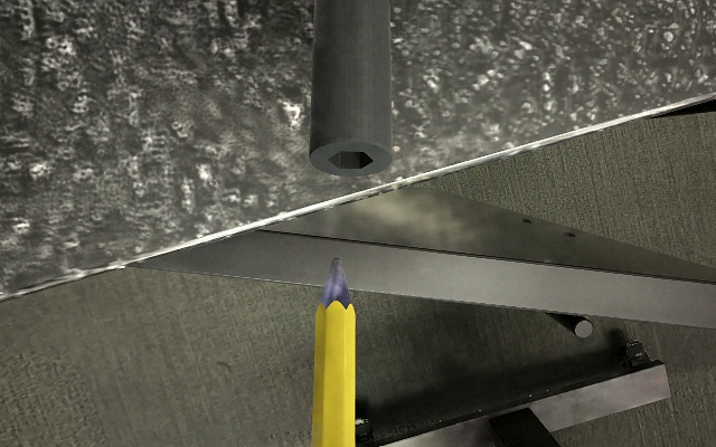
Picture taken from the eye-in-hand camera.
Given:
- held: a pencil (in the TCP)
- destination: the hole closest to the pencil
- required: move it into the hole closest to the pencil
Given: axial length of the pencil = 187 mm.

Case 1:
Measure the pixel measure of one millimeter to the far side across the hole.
2.2
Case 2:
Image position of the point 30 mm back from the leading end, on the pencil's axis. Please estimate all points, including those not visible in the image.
(333, 412)
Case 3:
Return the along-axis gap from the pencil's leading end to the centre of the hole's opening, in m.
0.0174 m
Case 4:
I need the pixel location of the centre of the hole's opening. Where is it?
(350, 160)
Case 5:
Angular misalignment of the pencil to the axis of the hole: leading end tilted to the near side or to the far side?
far side
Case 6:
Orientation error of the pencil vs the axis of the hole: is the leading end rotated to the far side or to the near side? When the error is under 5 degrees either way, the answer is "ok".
far side
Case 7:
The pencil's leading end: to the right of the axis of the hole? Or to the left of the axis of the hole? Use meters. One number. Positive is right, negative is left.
-0.0026
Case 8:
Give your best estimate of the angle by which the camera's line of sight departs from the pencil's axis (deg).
68 degrees
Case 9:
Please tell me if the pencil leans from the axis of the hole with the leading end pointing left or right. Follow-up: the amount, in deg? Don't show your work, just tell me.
0 degrees
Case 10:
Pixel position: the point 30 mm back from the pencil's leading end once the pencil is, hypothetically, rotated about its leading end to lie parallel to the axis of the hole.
(333, 414)
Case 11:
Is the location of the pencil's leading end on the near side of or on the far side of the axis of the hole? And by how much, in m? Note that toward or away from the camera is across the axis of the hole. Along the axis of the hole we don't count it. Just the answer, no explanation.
far side, 0.0103 m
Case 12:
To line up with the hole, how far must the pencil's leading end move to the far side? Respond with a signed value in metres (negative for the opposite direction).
-0.0103
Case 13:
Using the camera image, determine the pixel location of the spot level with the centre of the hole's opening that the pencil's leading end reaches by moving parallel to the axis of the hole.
(337, 180)
